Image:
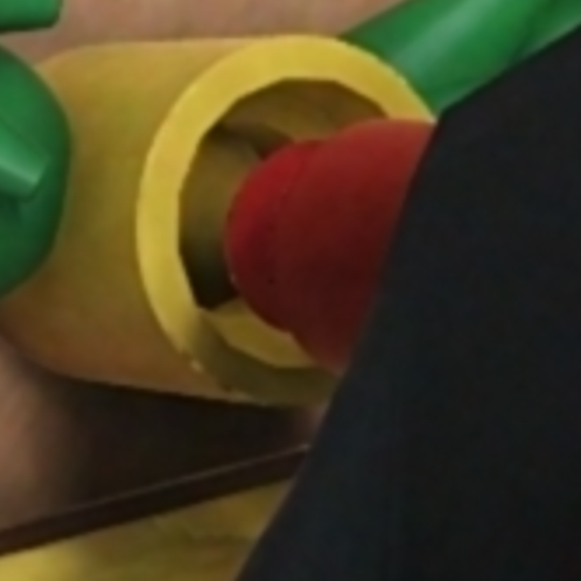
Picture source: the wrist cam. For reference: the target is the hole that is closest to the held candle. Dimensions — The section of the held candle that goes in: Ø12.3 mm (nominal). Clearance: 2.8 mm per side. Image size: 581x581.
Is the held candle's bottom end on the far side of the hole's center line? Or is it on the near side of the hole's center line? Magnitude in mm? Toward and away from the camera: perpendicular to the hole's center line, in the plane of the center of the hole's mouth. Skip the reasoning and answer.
Near side, 3 mm

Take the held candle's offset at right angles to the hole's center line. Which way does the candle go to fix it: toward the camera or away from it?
Away from the camera, 3 mm.

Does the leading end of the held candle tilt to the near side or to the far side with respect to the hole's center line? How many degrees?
0°

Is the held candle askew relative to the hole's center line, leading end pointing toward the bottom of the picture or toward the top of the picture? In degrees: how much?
Up, 3°

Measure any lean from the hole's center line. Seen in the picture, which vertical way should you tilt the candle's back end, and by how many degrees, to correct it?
Up, 3°

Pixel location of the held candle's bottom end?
(301, 235)

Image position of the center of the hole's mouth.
(305, 222)

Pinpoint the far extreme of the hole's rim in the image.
(427, 228)

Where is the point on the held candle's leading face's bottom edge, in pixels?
(292, 332)

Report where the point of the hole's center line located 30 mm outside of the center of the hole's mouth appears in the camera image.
(576, 235)

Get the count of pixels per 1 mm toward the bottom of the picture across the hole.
15.6

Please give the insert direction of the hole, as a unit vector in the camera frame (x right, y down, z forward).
[-0.58, 0.03, 0.81]

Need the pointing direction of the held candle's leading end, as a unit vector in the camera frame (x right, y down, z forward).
[-0.57, -0.03, 0.82]

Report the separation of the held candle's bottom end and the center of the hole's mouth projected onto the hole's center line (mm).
4 mm

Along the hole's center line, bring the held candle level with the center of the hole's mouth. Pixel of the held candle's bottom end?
(267, 233)

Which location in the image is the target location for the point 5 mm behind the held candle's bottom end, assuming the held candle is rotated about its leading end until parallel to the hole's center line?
(342, 238)
